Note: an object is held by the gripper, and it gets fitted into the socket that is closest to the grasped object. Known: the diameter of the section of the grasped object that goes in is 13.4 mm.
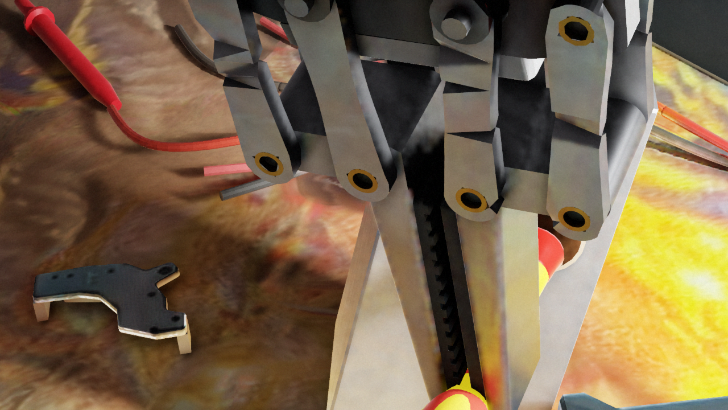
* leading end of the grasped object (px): (538, 243)
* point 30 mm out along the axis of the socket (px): (550, 318)
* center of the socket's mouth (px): (545, 240)

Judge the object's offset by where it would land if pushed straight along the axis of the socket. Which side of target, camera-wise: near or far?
Near.
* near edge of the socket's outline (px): (543, 210)

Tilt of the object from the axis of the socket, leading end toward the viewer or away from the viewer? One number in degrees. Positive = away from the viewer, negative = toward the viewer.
-11

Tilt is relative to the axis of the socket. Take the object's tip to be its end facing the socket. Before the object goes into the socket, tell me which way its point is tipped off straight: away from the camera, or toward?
Toward
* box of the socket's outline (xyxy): [509, 210, 581, 269]
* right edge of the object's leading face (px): (566, 249)
